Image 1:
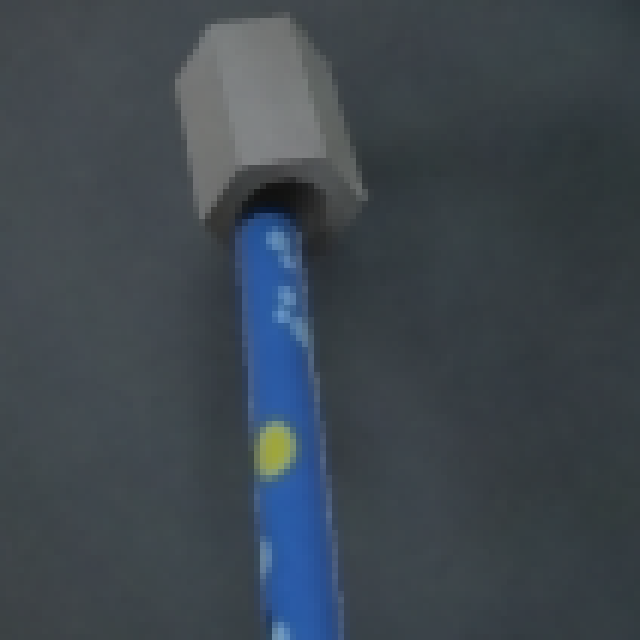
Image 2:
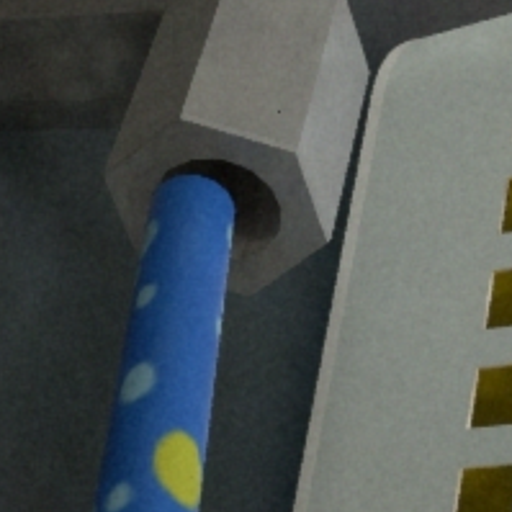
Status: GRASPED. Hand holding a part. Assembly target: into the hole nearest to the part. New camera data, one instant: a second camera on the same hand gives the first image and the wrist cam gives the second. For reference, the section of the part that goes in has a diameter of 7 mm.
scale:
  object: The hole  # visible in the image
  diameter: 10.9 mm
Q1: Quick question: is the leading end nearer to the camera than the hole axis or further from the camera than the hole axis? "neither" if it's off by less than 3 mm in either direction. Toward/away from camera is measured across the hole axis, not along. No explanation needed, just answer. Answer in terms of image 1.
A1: neither
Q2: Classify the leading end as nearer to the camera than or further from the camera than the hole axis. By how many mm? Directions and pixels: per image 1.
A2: 1 mm further
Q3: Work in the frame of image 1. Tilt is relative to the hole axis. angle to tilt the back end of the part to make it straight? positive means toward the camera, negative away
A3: -9°
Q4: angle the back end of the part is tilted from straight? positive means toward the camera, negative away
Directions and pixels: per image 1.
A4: +9°
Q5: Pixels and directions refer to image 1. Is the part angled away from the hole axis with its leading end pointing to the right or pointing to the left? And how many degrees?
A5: 4° right
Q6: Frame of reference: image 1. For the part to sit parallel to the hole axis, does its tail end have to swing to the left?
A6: no
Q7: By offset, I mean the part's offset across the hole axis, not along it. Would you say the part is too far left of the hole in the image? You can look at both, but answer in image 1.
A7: Yes
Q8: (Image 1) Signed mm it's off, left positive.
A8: 2 mm
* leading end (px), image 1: [267, 237]
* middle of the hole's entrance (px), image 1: [284, 212]
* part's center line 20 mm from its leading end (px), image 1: [279, 358]
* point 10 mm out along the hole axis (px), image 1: [298, 278]
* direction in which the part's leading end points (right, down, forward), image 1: [0.03, -0.75, 0.66]
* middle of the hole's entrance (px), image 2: [216, 210]
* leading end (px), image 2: [191, 210]
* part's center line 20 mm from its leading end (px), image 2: [169, 356]
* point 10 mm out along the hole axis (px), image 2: [192, 289]
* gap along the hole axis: 3 mm
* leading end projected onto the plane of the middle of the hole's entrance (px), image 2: [198, 189]
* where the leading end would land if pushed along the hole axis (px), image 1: [264, 220]
